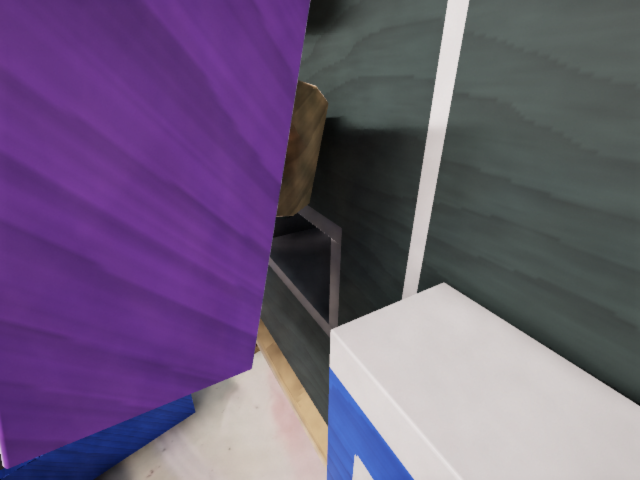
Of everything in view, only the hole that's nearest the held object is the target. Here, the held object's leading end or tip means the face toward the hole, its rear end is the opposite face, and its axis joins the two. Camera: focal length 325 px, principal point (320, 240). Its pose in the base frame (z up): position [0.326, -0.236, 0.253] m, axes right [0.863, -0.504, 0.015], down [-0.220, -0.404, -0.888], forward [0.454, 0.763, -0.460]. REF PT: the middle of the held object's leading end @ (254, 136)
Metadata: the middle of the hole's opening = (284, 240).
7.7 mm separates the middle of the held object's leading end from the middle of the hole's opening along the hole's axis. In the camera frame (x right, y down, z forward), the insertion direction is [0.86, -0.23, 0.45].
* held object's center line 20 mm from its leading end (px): (136, 118)
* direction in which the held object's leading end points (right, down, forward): [0.73, -0.09, 0.68]
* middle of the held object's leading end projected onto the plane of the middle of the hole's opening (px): (291, 132)
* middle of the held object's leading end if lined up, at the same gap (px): (255, 248)
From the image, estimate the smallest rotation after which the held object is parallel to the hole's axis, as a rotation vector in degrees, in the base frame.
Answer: [0, -14, -11]
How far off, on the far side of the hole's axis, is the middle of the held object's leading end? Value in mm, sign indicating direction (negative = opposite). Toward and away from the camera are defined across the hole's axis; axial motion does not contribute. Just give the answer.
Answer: -16
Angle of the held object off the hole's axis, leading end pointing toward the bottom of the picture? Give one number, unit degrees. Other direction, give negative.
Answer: +9
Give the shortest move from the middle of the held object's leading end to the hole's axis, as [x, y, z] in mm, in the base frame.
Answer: [0.4, 6.2, -27.2]
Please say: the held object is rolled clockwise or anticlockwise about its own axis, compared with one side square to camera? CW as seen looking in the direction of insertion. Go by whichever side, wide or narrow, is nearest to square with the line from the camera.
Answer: clockwise
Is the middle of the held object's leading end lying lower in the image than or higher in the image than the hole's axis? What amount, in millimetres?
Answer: higher, 23 mm
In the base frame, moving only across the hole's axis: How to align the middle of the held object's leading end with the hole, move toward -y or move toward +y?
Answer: +y
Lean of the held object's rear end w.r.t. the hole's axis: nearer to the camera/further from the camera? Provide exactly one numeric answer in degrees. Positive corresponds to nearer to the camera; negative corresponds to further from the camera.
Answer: +15
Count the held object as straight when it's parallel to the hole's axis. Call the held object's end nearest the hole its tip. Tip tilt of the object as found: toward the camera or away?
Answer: As found, the tip is tilted 15° away from the camera.
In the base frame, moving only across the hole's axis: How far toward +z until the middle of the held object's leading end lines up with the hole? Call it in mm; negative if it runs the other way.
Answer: -27
